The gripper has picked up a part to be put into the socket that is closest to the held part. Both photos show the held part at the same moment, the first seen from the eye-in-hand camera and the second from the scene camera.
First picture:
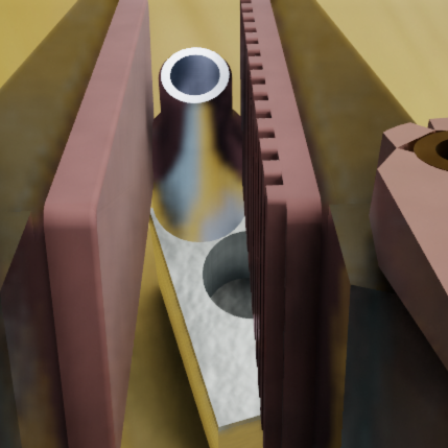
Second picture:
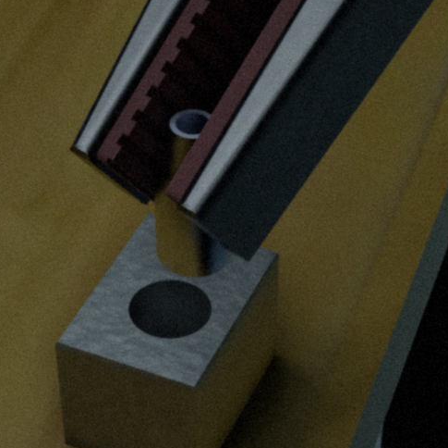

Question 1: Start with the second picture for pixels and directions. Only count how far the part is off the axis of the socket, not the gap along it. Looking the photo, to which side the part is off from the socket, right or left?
Right
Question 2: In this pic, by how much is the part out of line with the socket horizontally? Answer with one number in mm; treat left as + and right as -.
-4.1 mm
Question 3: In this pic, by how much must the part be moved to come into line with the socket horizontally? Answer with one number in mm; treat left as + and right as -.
+4.1 mm
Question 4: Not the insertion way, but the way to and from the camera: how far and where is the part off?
5.4 mm too close to the camera
